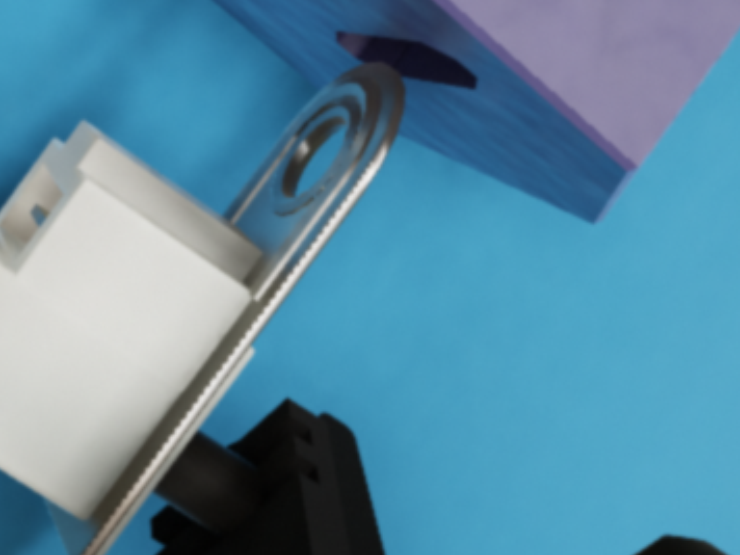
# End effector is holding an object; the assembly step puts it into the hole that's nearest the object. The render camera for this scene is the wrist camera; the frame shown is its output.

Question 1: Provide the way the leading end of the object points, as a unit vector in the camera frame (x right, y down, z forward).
[0.59, -0.81, -0.07]

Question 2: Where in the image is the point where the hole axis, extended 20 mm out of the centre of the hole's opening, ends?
[232, 286]

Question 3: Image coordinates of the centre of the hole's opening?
[402, 58]

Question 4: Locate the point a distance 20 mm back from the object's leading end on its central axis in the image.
[225, 290]

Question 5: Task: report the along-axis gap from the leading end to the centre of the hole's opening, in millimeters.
0.4

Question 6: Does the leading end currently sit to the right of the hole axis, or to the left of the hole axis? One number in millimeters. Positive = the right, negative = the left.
-0.3

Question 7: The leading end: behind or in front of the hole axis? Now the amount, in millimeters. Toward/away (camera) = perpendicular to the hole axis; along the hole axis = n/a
2.6 mm behind

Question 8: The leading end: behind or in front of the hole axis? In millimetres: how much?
2.6 mm behind

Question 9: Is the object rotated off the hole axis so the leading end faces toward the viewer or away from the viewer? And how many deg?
9° toward

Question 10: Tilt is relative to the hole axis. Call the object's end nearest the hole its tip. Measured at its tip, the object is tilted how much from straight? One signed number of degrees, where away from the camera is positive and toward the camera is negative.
-9°

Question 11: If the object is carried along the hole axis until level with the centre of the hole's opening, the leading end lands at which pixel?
[394, 62]

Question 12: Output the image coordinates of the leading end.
[390, 67]

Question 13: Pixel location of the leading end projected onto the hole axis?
[398, 63]
